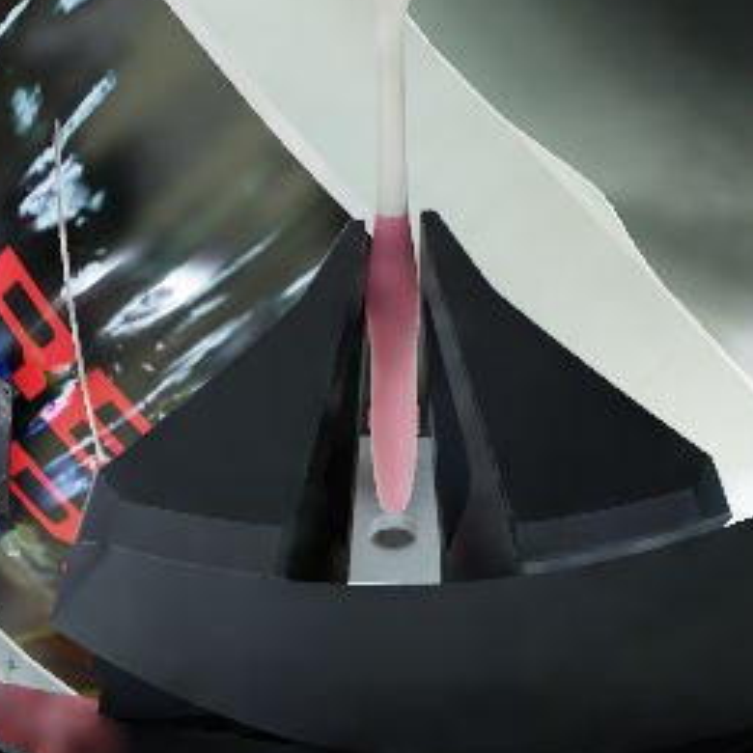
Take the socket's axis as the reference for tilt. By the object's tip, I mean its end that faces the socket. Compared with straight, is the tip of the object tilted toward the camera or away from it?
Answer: The tip is tilted 3° toward the camera.

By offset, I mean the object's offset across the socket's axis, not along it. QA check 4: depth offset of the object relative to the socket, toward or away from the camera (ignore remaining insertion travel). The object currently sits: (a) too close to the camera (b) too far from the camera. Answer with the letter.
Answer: b
